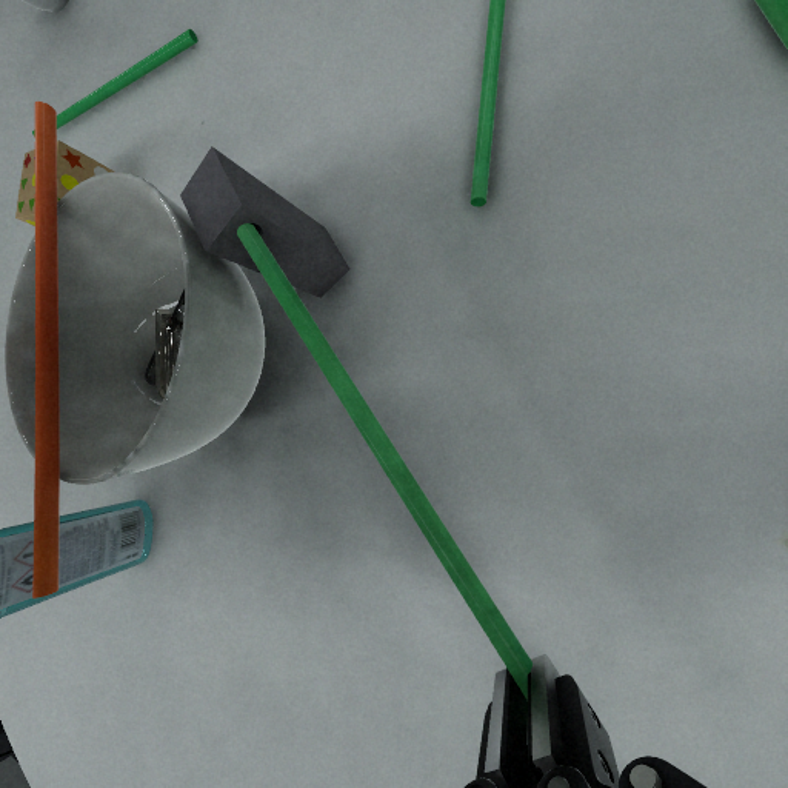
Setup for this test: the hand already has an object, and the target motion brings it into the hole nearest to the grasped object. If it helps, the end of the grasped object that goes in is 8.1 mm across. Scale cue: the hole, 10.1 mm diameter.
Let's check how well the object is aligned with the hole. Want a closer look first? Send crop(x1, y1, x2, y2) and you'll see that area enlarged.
crop(190, 170, 350, 330)
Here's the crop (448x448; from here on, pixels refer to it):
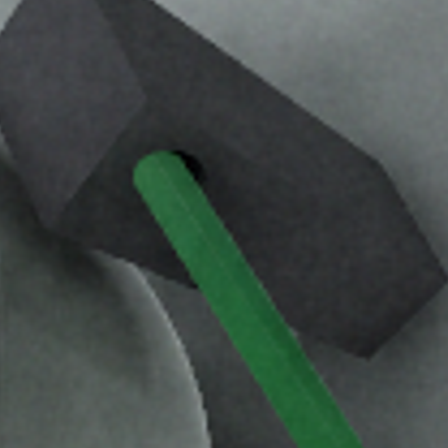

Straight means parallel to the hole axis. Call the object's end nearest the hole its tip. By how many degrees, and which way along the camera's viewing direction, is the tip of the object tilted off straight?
3.8° toward the camera

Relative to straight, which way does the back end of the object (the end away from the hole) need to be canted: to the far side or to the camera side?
Camera side

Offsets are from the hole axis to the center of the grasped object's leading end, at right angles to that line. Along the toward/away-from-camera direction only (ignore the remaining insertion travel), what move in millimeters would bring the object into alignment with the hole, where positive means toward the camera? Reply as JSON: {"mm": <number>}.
{"mm": -2.1}

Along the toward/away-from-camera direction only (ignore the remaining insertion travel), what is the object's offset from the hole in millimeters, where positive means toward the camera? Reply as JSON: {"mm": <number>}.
{"mm": 2.1}

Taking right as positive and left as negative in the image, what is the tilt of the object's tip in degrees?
-4.7°

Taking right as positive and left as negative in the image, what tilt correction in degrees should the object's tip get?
4.7°
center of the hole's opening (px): (172, 179)
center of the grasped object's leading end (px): (159, 174)
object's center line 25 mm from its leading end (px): (237, 297)
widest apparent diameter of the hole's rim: 67 px
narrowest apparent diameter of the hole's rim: 55 px
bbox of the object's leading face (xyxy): [133, 151, 185, 196]
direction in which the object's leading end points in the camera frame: [-0.54, -0.82, 0.17]
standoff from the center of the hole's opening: 0.6 mm
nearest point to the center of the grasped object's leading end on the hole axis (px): (173, 181)
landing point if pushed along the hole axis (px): (158, 171)
